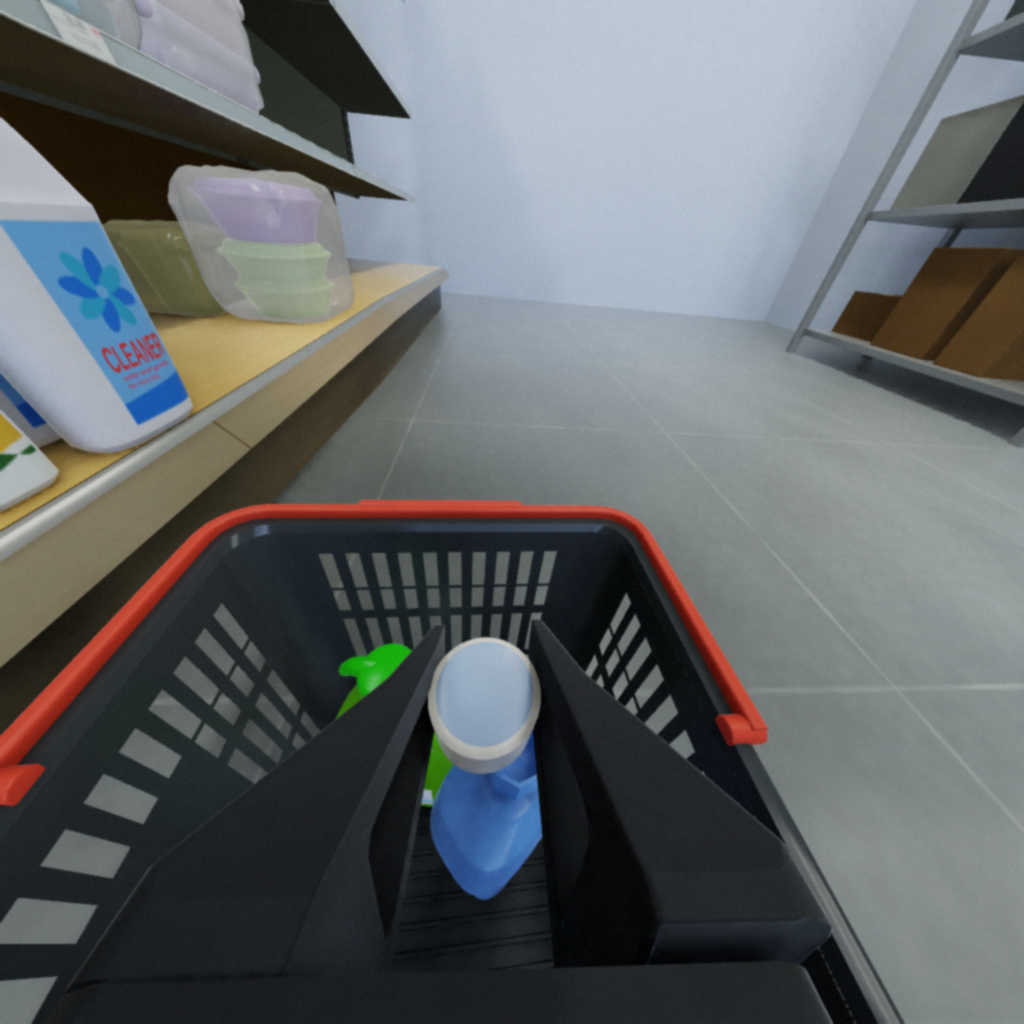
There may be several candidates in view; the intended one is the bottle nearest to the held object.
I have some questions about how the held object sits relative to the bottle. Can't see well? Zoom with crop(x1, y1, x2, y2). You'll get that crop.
crop(330, 570, 600, 840)
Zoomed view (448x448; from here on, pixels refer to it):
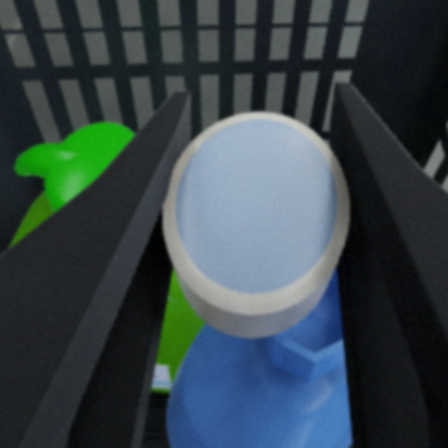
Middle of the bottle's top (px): (313, 294)
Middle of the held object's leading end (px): (256, 238)
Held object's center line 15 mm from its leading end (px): (257, 211)
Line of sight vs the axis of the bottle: 17 deg
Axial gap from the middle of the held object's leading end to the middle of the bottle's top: 35.1 mm
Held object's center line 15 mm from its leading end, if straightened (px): (258, 202)
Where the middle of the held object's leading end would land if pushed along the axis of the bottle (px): (252, 302)
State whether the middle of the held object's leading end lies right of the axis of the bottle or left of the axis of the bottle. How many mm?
13.3 mm left
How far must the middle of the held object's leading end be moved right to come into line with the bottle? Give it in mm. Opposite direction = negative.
13.3
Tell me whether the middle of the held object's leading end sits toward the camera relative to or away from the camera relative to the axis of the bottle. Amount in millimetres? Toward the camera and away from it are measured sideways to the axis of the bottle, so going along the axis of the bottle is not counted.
4.1 mm toward
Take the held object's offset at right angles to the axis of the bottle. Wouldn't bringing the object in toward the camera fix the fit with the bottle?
No
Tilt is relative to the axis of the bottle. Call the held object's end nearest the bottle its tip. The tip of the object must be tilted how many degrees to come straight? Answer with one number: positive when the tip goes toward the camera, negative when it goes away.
+5°
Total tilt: 5 deg
